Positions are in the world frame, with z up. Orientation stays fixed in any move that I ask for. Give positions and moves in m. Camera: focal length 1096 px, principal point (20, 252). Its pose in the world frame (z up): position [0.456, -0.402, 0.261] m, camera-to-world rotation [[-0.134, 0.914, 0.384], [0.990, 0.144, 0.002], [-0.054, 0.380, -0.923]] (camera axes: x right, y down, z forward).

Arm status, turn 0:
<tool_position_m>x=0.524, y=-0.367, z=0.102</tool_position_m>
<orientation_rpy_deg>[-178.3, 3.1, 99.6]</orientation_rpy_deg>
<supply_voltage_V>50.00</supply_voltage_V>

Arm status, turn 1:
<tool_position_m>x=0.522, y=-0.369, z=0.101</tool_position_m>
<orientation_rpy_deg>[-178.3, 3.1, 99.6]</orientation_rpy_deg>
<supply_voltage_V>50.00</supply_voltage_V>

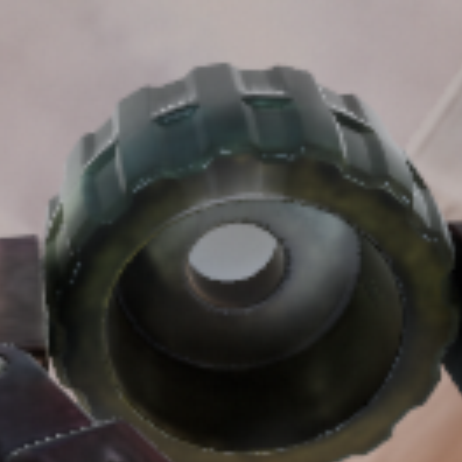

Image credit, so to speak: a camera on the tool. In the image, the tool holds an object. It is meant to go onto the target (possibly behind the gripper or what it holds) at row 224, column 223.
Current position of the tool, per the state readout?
x=0.522, y=-0.369, z=0.101
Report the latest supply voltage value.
50.00 V
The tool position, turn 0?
x=0.524, y=-0.367, z=0.102
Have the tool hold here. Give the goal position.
x=0.522, y=-0.369, z=0.101
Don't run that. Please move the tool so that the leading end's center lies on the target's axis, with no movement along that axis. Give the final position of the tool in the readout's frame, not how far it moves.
x=0.522, y=-0.369, z=0.101
